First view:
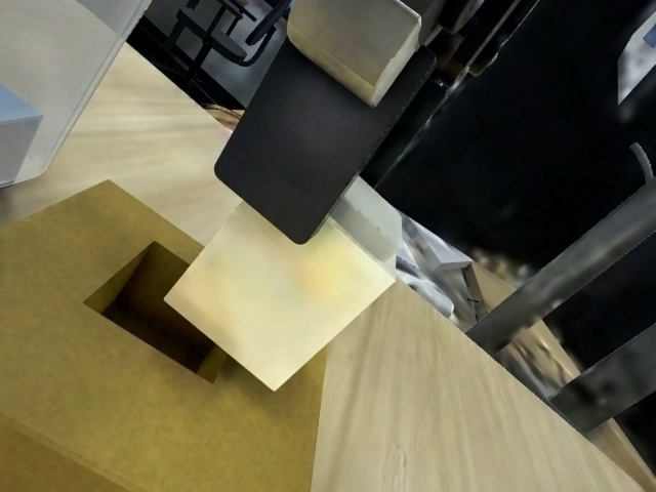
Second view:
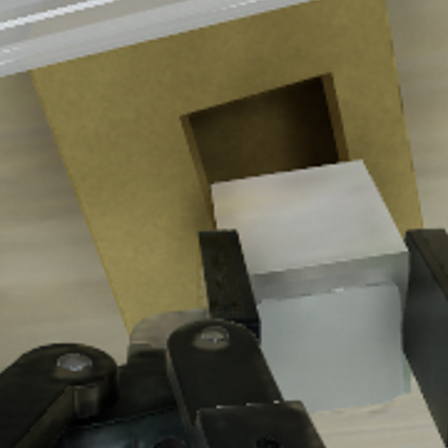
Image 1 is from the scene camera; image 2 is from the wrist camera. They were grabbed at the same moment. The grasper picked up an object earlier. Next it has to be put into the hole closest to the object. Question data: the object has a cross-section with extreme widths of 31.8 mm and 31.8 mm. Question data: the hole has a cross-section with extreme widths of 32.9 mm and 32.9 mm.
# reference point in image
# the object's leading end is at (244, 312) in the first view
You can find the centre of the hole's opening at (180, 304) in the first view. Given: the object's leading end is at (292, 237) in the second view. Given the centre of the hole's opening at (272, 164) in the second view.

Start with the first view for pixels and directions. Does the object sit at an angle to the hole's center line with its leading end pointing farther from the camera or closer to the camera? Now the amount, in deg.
1° closer
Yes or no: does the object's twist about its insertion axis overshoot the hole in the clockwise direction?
Yes
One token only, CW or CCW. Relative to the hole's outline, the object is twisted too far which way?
CW
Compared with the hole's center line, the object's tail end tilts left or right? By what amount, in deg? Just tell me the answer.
2° right
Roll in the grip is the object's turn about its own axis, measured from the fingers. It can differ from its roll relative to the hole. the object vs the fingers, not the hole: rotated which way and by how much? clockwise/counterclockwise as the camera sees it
counterclockwise, 8°
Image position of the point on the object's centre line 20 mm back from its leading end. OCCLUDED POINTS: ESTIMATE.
(293, 260)
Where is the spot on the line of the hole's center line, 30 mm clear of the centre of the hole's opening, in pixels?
(244, 220)
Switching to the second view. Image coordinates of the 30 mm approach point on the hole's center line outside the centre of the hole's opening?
(289, 225)
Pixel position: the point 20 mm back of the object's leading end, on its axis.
(307, 285)
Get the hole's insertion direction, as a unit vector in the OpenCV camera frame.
[0.00, -0.51, 0.86]
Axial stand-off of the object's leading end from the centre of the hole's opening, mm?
8.8 mm
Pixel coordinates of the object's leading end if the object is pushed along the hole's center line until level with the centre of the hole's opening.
(287, 219)
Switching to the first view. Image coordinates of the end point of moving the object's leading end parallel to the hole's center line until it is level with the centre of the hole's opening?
(226, 333)
